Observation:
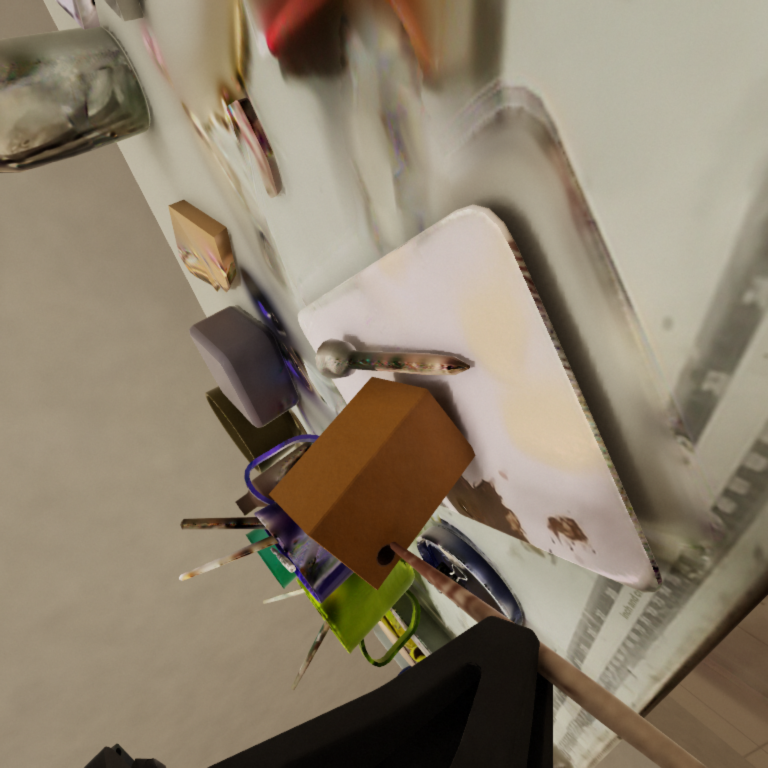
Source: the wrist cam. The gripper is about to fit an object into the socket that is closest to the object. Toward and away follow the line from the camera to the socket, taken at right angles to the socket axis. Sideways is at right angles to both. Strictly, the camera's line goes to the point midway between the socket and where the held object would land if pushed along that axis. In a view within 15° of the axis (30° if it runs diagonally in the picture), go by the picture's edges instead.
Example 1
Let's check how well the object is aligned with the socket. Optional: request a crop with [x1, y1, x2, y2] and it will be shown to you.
[350, 480, 450, 580]
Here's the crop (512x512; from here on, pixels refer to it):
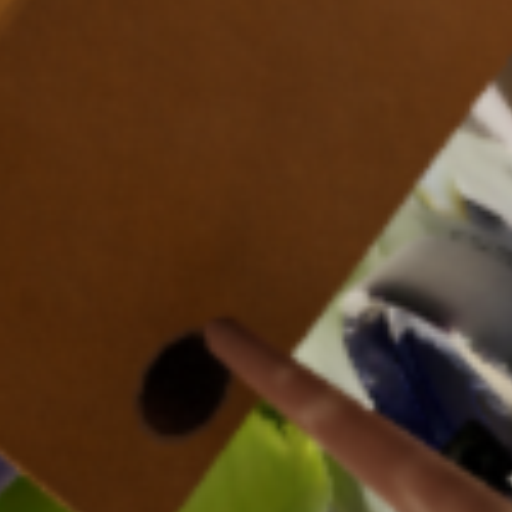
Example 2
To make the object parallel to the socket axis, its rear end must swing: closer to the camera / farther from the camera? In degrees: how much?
farther, 12 degrees
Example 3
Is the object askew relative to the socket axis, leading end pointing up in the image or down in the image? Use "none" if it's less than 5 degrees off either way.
none
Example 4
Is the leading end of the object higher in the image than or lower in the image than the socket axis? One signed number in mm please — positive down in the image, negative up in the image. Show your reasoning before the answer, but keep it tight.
Leading end at x=213, y=328, socket at x=185, y=385
Gap along the axis ≈ 1.5 mm
Pushed straight in, it lands at x=203, y=319
Its miss has a component of 62.3 px up in the image
Scale that way ≈ 13.06 px/mm
Offset = 62.3 / 13.06 = 4.8 mm
Answer: -4.8
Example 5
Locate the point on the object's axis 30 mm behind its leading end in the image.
x=404, y=474
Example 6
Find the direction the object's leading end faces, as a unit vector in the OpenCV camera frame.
[-0.41, 0.00, 0.91]
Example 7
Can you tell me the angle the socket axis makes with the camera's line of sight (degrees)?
43 degrees
